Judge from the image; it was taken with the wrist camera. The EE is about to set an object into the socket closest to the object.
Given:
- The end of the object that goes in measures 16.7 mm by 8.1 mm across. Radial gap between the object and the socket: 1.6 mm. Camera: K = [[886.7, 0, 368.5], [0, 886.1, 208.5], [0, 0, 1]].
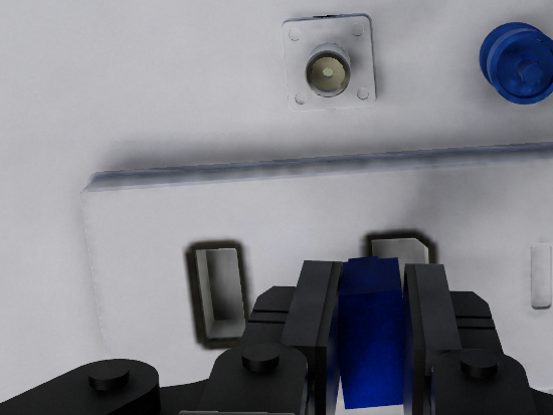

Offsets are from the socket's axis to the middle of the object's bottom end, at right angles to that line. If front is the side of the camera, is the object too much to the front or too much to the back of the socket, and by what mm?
Too much to the front, 1 mm.
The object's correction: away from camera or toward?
Away from the camera.
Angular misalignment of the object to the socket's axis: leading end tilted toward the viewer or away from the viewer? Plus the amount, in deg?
1° away
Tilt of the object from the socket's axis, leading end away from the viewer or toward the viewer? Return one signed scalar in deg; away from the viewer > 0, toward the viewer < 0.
1
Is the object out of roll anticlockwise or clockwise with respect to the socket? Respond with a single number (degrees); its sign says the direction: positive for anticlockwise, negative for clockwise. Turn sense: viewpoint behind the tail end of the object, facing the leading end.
3
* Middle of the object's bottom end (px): (372, 296)
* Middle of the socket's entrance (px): (402, 284)
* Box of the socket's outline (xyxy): [372, 238, 431, 330]
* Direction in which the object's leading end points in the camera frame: [0.00, -0.27, 0.96]
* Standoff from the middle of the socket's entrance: 7 mm
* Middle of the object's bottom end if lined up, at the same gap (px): (403, 297)
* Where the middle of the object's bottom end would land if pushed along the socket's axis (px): (372, 284)
